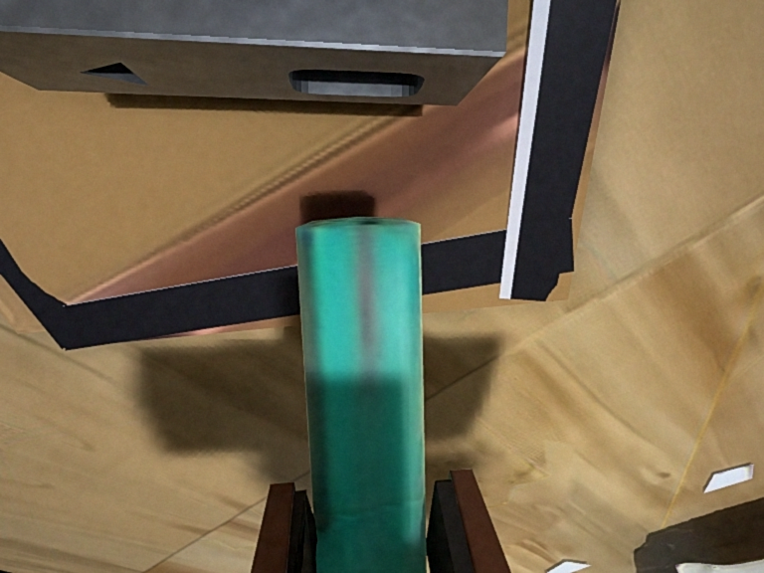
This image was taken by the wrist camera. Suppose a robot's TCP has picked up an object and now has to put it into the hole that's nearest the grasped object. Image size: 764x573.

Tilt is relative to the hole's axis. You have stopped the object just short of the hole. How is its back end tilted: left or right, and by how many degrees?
Right, 2.0°

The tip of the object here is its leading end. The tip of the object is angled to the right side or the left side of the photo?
It is angled to the left side.
